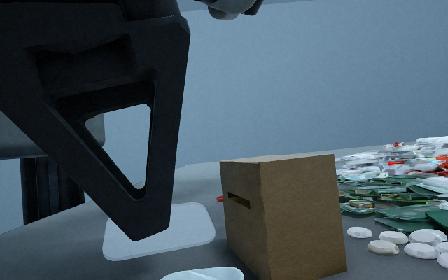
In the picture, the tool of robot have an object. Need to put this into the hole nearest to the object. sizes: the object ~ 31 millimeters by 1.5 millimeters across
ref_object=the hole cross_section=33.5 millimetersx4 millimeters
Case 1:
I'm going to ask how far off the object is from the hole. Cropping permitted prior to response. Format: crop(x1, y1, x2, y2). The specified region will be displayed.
crop(80, 30, 330, 280)
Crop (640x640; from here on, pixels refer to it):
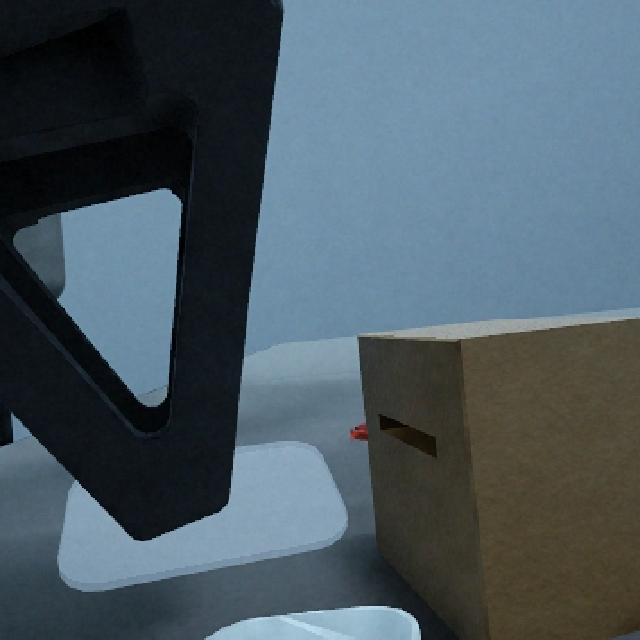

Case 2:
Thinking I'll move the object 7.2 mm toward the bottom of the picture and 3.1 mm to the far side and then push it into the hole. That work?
Not yet. That move goes the wrong way. Twist the object 23° counterclockwise, as seen from its back end. Move the object 7.2 mm toward the top of the picture and 3.1 mm to the far side. Then push it straight in.

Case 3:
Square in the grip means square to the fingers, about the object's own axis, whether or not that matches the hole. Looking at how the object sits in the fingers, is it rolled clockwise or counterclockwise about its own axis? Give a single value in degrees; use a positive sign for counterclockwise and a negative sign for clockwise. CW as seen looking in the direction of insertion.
-22

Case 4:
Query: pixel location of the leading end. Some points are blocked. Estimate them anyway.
(333, 483)

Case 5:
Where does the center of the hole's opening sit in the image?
(404, 433)

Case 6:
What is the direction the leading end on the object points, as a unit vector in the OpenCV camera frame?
[0.95, -0.06, 0.31]

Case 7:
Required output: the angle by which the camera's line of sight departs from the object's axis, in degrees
77

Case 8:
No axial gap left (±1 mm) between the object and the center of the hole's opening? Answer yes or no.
No

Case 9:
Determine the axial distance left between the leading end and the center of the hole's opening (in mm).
16.9

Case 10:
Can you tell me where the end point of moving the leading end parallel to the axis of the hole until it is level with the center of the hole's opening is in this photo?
(415, 468)
